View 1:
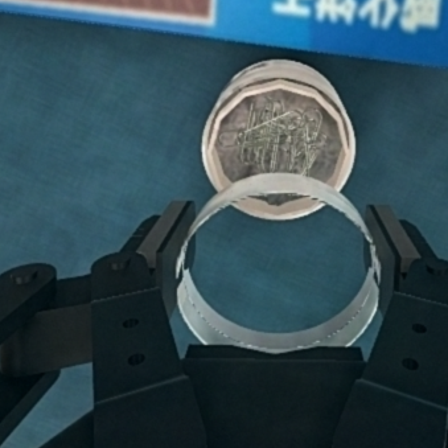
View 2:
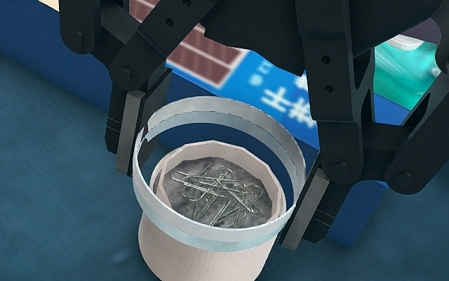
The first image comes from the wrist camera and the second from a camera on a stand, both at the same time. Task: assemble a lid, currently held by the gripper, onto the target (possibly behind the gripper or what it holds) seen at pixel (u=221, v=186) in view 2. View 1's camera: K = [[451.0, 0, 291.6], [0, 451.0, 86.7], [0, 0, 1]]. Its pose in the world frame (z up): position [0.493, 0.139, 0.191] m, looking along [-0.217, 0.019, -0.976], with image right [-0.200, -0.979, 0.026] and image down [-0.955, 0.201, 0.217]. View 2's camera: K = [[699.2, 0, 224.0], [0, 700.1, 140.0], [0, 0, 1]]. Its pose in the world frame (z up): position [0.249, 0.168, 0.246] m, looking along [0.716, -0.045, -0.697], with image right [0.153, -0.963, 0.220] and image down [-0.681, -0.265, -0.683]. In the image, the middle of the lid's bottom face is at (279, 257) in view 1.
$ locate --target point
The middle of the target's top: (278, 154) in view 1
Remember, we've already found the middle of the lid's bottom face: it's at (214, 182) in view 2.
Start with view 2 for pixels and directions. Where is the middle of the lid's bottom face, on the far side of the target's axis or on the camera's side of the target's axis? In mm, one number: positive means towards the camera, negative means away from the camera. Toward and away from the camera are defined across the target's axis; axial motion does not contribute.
+23
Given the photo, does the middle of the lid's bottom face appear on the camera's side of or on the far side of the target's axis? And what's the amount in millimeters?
Camera's side, 23 mm
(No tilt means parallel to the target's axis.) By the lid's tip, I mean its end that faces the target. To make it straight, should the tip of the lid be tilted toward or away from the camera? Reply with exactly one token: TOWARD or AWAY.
TOWARD
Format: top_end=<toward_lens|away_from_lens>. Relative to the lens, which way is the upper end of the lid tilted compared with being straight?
top_end=toward_lens
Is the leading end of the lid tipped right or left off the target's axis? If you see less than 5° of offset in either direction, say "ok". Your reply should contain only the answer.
ok
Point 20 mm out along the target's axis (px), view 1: (278, 177)
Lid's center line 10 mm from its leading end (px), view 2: (220, 164)
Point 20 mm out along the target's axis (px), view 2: (233, 152)
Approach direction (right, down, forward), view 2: [-0.22, 0.68, 0.70]
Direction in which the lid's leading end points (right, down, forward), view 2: [-0.20, 0.66, 0.72]
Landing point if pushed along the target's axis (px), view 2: (199, 228)
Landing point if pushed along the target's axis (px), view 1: (279, 214)
